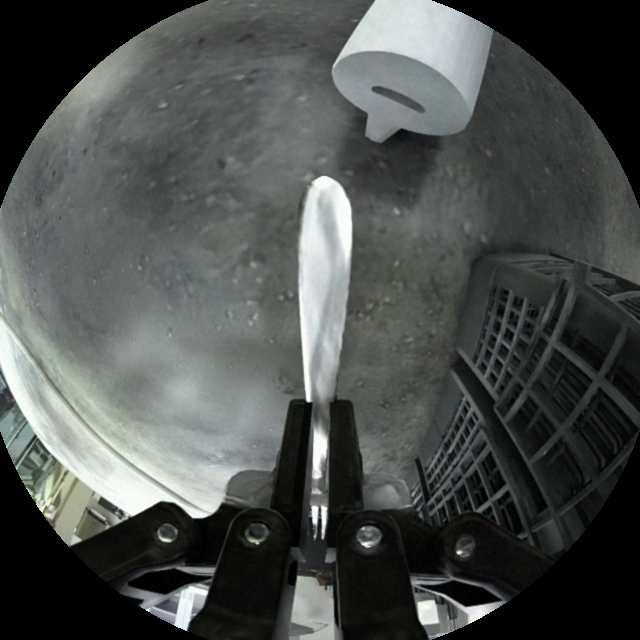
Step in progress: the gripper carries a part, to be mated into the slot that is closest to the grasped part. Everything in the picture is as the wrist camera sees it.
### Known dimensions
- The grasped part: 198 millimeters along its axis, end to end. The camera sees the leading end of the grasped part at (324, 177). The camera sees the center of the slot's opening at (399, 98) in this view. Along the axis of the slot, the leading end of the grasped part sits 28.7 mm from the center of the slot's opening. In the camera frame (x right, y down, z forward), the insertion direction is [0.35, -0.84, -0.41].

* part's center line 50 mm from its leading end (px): (321, 371)
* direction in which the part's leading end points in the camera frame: [0.01, -0.90, -0.43]
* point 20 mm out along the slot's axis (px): (372, 160)
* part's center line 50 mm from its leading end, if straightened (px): (261, 361)
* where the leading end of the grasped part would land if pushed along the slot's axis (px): (368, 79)
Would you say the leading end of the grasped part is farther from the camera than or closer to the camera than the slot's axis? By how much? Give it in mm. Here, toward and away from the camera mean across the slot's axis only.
closer, 3 mm
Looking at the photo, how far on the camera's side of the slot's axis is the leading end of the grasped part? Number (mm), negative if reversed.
3
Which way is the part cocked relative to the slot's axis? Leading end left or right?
left
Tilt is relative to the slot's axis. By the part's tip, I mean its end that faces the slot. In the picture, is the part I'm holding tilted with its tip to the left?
Yes
